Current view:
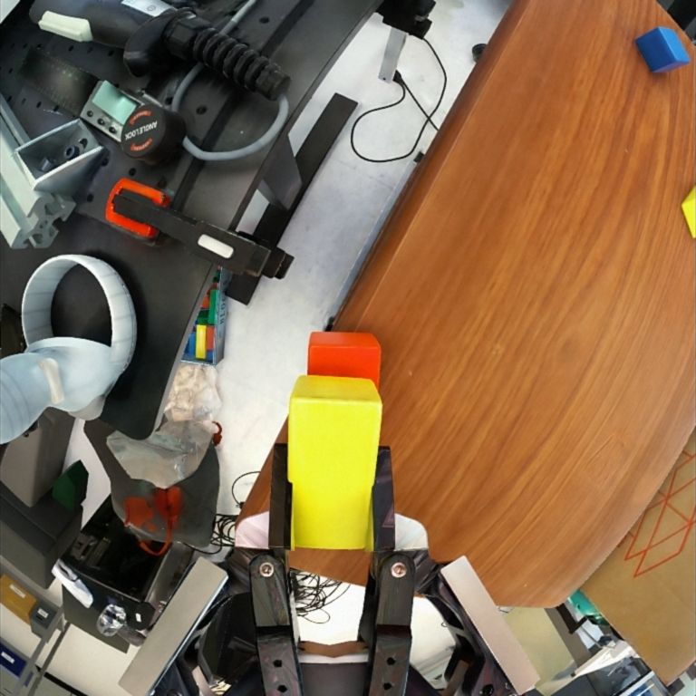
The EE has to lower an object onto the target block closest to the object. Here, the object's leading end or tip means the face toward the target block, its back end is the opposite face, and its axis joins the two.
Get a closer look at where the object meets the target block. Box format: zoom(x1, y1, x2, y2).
zoom(170, 280, 460, 570)
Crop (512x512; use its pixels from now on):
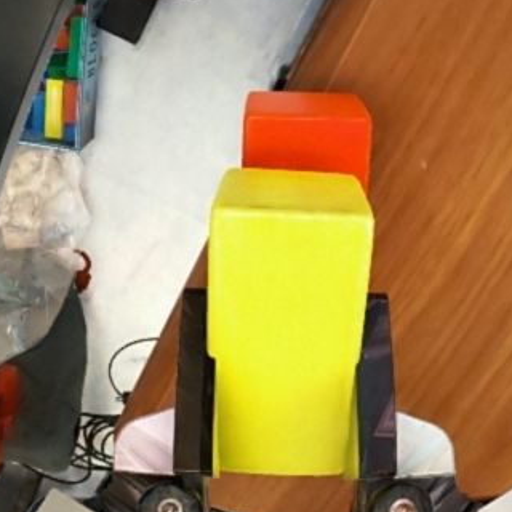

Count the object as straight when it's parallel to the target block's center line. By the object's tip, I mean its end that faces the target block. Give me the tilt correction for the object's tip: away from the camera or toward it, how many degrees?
Toward the camera, 4°

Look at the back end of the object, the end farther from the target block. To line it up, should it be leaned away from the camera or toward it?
Away

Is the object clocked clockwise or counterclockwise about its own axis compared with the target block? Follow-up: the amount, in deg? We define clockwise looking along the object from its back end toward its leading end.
2° clockwise

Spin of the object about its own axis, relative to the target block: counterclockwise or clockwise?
clockwise

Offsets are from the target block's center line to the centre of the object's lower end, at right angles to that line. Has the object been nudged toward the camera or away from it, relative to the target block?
Away from it

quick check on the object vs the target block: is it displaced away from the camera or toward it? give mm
away from the camera, 10.0 mm

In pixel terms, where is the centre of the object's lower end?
(283, 294)

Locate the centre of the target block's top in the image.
(302, 238)

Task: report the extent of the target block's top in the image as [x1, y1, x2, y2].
[240, 113, 373, 342]

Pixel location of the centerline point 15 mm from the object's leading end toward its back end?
(284, 325)

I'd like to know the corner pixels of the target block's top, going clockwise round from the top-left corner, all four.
(241, 113), (373, 117), (355, 342), (240, 342)

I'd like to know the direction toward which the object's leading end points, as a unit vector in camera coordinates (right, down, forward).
[-0.05, -0.16, 0.98]

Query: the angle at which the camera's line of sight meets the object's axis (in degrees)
26

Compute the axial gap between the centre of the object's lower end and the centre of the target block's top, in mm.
8.5

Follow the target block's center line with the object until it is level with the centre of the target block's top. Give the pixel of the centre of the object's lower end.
(283, 277)

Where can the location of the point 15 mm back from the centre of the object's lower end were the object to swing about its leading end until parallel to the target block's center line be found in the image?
(285, 329)
